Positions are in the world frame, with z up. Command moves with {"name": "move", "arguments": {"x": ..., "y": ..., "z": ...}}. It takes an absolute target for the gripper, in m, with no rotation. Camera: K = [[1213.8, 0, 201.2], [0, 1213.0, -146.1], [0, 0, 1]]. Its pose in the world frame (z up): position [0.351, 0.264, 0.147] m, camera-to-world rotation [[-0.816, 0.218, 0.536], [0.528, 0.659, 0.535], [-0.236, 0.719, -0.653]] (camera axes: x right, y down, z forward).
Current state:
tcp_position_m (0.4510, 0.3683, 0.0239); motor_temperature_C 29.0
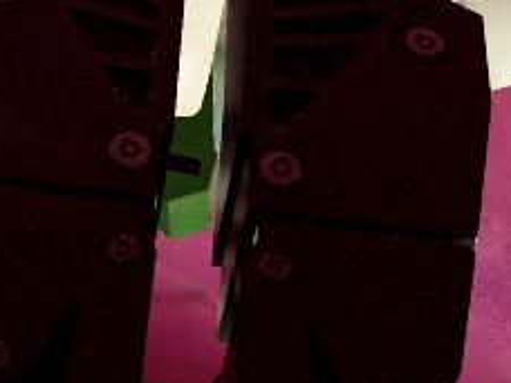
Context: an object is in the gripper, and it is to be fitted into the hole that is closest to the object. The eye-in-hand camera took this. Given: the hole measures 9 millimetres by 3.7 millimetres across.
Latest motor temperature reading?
29.0 C
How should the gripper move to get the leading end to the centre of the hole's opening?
{"name": "move", "arguments": {"x": 0.4596, "y": 0.3817, "z": 0.0263}}
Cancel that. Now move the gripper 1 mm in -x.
{"name": "move", "arguments": {"x": 0.4500, "y": 0.3683, "z": 0.0239}}
